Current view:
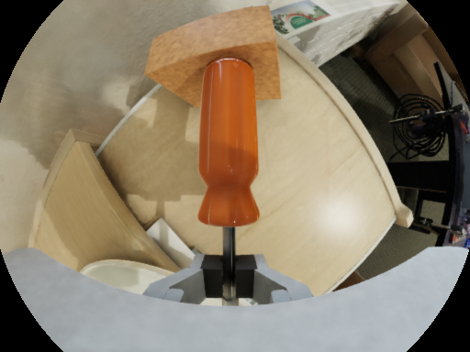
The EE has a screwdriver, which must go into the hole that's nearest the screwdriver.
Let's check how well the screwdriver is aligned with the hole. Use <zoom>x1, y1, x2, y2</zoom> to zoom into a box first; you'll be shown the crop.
<zoom>90, 30, 350, 290</zoom>
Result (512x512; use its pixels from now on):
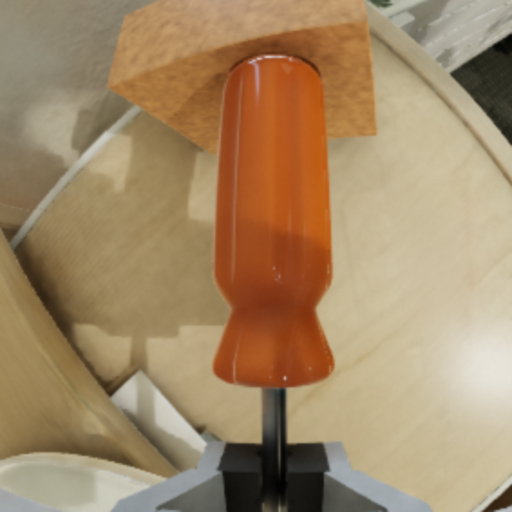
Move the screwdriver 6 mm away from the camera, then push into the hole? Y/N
No. Swing the screwdriver's back end 8° away from the camera, pivoting on its leading end. Then make that move, and guide it straight in.
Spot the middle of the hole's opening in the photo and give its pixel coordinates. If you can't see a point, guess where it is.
(273, 80)
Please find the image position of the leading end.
(273, 80)
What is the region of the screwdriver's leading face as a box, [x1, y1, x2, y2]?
[230, 50, 317, 105]
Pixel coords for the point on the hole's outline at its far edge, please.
(273, 103)
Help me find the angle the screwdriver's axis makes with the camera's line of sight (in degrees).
48
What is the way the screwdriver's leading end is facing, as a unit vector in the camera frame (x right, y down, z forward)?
[-0.01, -0.99, 0.11]
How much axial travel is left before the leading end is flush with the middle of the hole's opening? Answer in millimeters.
4 mm
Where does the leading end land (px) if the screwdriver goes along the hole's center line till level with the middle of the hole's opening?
(273, 70)
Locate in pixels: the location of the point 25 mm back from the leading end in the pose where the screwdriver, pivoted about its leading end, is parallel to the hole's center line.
(274, 150)
